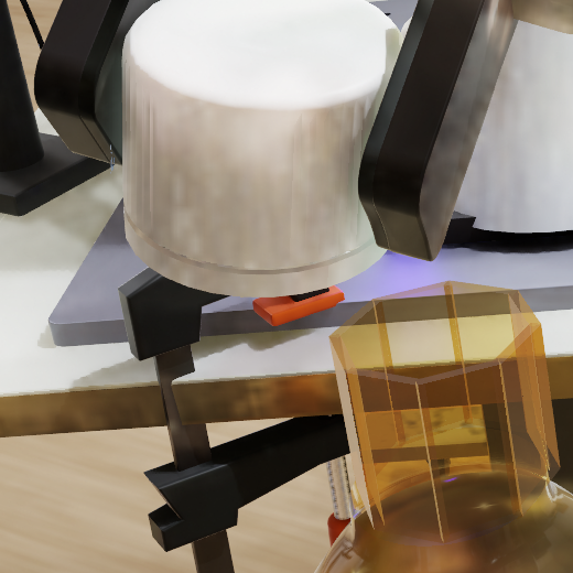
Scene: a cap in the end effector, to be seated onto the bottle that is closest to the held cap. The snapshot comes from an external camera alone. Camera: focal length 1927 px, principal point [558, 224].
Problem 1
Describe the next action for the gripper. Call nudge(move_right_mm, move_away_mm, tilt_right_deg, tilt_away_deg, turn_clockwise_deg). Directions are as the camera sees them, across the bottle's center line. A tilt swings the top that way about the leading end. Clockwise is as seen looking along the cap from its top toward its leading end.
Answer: nudge(18.0, 3.6, -10, 11, 0)
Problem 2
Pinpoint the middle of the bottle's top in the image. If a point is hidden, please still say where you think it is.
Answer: [434, 330]
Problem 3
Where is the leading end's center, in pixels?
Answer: [262, 220]
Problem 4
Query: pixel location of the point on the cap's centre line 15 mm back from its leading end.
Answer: [262, 110]
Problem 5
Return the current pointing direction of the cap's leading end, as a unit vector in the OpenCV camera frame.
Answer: [-0.09, 0.83, 0.56]
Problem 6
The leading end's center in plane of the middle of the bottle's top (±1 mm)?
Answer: No
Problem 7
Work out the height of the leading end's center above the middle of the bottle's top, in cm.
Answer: 2.03
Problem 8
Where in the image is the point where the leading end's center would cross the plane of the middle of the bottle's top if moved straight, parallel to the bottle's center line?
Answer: [291, 370]
